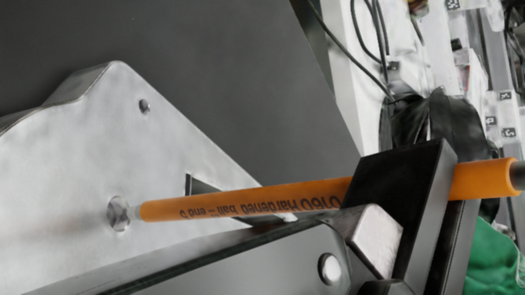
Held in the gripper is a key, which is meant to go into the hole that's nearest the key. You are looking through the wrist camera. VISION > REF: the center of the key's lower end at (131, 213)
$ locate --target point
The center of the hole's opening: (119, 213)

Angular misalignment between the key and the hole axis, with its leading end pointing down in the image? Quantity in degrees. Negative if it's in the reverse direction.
-1
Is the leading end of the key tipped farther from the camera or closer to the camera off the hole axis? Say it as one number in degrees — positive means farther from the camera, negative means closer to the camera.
20
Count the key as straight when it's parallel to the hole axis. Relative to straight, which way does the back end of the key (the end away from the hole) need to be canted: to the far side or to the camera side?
Far side
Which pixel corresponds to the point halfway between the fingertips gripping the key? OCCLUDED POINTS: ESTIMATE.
(420, 177)
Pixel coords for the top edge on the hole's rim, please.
(117, 197)
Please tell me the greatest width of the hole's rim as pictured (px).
33 px
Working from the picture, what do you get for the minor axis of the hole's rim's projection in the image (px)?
22 px
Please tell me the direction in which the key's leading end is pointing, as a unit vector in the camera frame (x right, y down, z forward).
[-0.68, 0.13, 0.72]
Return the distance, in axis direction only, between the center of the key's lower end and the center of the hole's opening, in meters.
0.0050 m
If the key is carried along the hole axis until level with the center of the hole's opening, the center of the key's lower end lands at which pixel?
(120, 214)
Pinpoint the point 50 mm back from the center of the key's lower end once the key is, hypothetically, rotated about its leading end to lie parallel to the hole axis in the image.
(254, 196)
